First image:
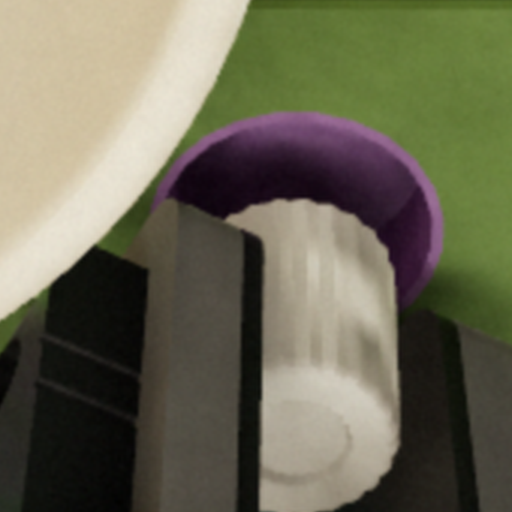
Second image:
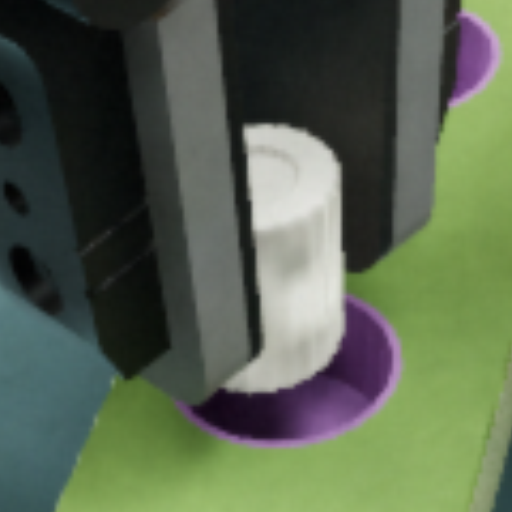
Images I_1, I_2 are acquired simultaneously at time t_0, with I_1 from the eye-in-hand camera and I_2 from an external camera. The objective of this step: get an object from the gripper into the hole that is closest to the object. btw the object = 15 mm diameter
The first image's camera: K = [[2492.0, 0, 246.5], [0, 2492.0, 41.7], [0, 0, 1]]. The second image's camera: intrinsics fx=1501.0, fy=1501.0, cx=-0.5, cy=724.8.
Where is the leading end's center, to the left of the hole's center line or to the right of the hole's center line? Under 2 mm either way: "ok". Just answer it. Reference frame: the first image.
ok
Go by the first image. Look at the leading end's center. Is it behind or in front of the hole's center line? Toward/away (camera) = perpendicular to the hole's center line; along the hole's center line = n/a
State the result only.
behind
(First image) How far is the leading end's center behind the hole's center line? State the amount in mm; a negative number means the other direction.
2.1
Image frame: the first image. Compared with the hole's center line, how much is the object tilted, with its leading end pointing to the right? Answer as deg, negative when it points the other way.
-1
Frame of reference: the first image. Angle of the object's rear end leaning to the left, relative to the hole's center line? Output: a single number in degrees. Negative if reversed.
-1
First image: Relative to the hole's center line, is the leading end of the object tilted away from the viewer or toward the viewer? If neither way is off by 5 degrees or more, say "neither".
neither
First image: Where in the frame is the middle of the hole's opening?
(296, 233)
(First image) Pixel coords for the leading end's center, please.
(291, 278)
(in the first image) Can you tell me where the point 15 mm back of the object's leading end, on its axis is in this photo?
(295, 415)
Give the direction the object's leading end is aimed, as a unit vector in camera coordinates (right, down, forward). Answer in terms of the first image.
[0.00, -0.55, 0.84]
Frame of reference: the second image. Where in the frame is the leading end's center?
(260, 336)
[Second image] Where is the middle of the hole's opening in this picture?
(282, 362)
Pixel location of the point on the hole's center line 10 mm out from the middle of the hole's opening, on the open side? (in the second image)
(280, 278)
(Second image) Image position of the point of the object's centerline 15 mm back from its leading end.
(254, 203)
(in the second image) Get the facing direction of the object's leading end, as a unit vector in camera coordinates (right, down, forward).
[0.17, 0.53, 0.83]
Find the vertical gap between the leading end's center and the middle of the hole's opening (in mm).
2.6 mm
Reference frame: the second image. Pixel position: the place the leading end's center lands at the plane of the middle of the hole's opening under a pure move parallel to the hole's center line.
(260, 357)
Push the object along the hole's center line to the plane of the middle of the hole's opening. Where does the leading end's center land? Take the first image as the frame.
(291, 256)
